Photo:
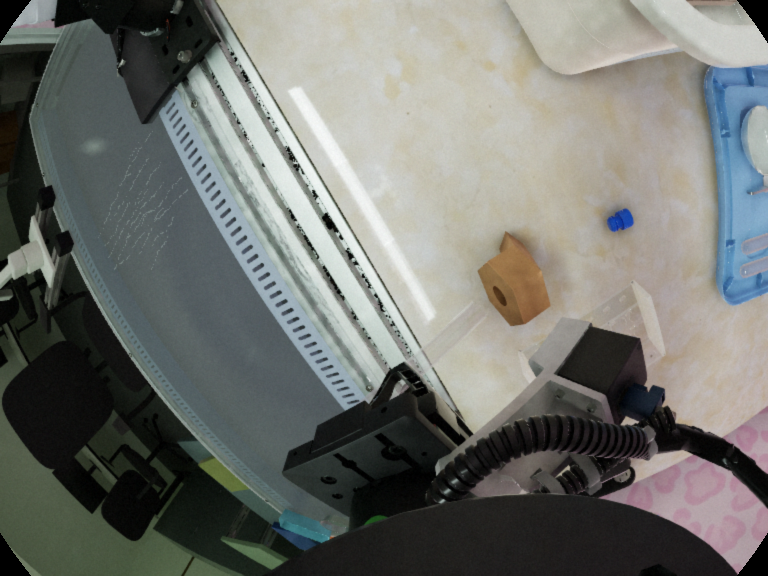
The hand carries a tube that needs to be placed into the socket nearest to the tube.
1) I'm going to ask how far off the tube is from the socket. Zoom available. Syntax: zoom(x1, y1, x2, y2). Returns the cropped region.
zoom(390, 240, 510, 360)
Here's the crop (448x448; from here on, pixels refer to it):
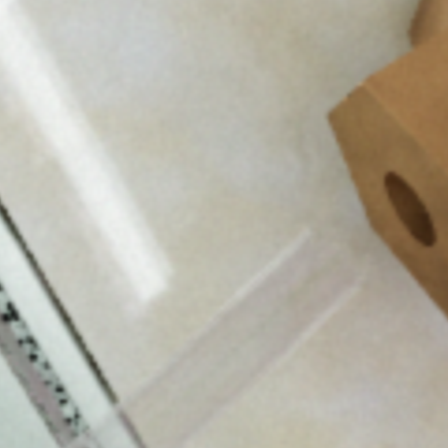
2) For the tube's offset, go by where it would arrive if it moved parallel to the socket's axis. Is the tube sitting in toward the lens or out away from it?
out
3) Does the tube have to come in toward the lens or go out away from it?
in
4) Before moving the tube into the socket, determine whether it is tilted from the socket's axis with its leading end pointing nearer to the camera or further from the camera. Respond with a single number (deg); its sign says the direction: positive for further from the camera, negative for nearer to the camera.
1
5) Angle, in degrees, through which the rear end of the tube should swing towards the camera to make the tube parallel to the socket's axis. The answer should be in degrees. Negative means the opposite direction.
-1
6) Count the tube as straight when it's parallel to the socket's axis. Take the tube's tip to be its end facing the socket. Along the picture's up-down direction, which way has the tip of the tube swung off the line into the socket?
Upward
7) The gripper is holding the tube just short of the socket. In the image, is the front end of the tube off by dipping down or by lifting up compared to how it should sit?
up
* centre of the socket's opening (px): x=409, y=209
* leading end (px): x=333, y=258
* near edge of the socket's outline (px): x=422, y=201
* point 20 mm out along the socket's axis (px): x=323, y=265
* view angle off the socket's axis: 71°
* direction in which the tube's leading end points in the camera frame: [0.75, -0.65, 0.08]
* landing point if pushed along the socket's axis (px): x=404, y=212
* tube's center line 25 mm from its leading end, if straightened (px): x=221, y=327
